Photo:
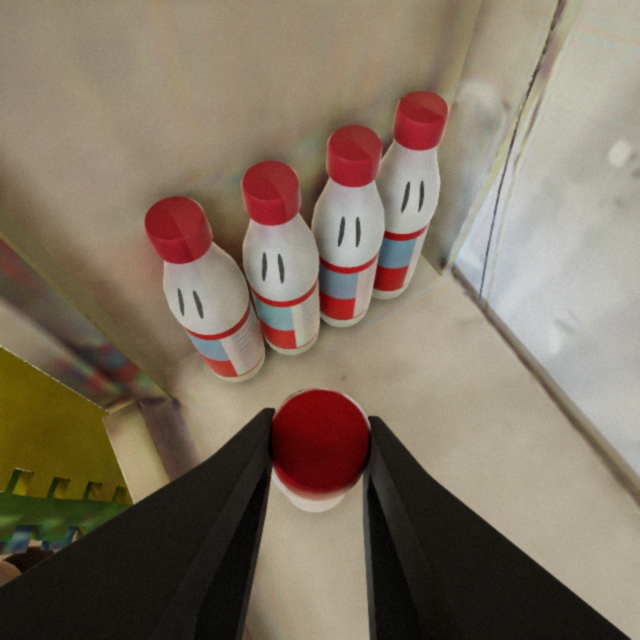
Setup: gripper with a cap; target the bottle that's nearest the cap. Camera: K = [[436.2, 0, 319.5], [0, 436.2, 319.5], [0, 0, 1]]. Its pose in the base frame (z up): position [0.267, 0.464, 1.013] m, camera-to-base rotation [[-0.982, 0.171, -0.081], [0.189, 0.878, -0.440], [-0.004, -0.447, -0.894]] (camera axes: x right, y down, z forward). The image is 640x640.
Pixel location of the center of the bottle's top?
(309, 420)

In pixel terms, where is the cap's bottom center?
(319, 448)

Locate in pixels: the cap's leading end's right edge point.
(367, 448)

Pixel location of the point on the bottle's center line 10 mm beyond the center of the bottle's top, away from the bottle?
(309, 412)

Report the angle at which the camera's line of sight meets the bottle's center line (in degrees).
14°

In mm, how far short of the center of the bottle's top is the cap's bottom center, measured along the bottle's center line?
Can't tell exactly from nearly end-on: probably 17 to 33 mm. A side view would help.

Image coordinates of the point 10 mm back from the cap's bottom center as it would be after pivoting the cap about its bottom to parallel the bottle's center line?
(319, 441)

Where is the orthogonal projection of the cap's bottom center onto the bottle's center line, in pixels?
(307, 400)

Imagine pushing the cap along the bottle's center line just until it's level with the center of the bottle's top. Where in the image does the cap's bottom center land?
(319, 462)

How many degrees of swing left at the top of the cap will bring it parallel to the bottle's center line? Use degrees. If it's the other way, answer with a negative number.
1

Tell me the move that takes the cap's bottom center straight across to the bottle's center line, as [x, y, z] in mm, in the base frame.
[0.7, -13.0, 0.0]

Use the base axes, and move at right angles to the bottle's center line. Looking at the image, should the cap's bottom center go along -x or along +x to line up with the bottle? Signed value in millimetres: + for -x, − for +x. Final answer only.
-0.7

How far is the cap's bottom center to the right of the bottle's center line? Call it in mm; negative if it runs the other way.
3.1

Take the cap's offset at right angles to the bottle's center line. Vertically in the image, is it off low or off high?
Low

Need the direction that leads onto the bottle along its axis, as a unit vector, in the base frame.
[0.00, 0.00, -1.00]

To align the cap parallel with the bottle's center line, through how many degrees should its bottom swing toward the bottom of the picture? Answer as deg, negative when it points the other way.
0

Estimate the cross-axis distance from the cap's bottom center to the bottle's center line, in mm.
13.1 mm
